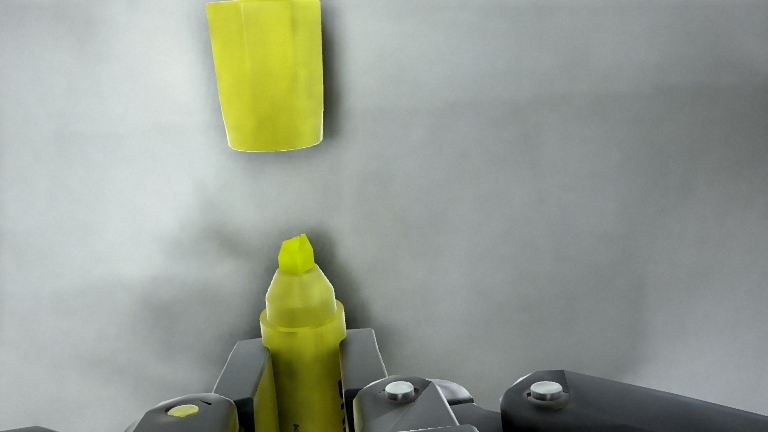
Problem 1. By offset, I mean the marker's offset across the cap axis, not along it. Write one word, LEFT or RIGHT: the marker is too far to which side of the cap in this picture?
RIGHT

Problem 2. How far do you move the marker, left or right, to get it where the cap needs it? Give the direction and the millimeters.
2.0 mm left

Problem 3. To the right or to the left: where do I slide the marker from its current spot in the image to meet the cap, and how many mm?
To the left, 2.0 mm
